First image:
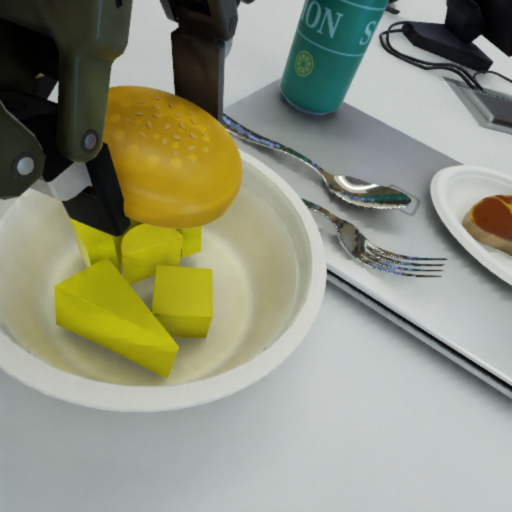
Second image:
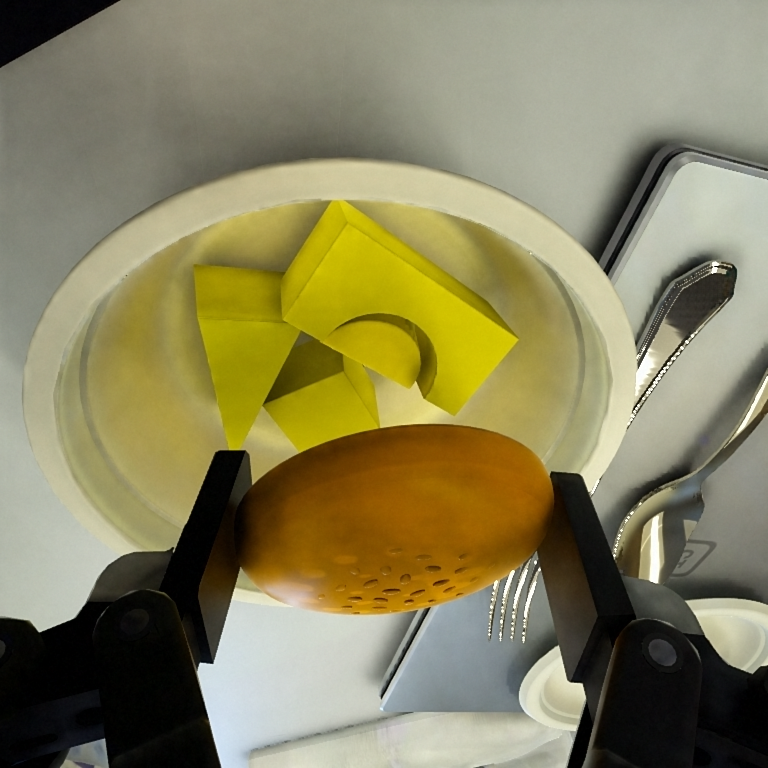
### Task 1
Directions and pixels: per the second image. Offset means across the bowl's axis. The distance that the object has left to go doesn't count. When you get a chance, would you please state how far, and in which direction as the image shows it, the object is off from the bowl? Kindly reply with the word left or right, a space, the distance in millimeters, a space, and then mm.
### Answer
right 9.7 mm
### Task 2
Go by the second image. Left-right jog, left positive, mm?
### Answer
9.7 mm
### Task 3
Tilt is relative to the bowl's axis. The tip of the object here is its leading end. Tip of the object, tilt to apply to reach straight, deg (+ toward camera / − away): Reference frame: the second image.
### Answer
-11°
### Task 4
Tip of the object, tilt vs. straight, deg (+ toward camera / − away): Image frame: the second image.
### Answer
11°
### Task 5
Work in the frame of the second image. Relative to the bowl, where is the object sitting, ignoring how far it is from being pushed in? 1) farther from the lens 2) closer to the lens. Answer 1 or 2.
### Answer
2
